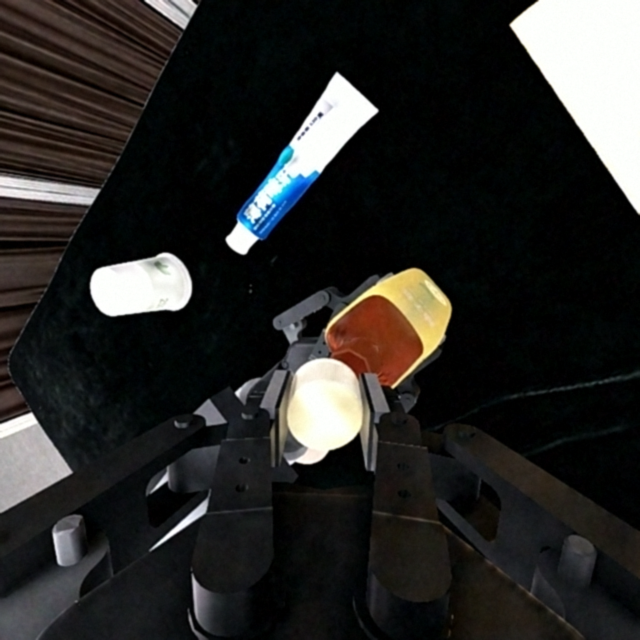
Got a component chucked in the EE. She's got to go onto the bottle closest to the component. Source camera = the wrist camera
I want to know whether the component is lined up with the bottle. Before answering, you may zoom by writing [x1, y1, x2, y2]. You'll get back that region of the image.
[270, 310, 420, 460]
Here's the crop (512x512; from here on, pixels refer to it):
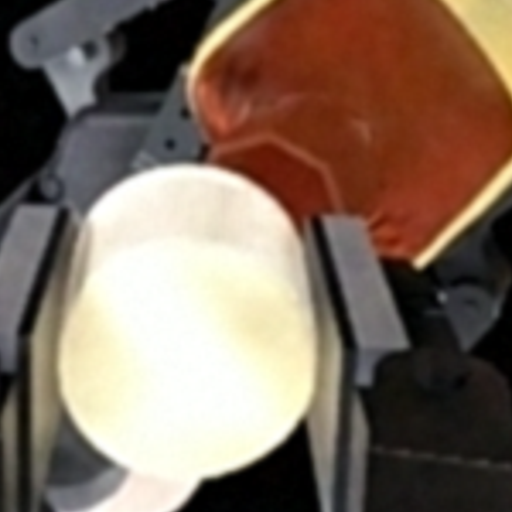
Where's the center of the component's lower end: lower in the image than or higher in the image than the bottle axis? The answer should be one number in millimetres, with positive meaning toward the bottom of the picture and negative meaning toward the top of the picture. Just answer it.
2.2
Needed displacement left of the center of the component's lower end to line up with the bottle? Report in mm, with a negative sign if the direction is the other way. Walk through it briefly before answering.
Leading end at (190, 273), bottle at (267, 213)
Gap along the axis ≈ 18.9 mm
Pushed straight on, it lands at (239, 224)
Its miss has a component of 28.1 px left
Scale that way ≈ 6.62 px/mm
Offset = 28.1 / 6.62 = 4.2 mm
=> -4.2
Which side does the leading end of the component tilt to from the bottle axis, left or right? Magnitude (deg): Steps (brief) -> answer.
Leading end at (190, 273)
20 mm back along its center line: (188, 345)
If it were straight, that would be at (127, 338)
The difference has a component of 57.9 px right
At about 8.03 px/mm, that's 57.9 / 8.03 = 7.2 mm
Its rear end leans asin(7.2 / 20) = 21° that way, so its leading end points left
=> 21° left
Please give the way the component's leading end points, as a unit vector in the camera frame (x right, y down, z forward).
[0.03, -0.23, 0.97]
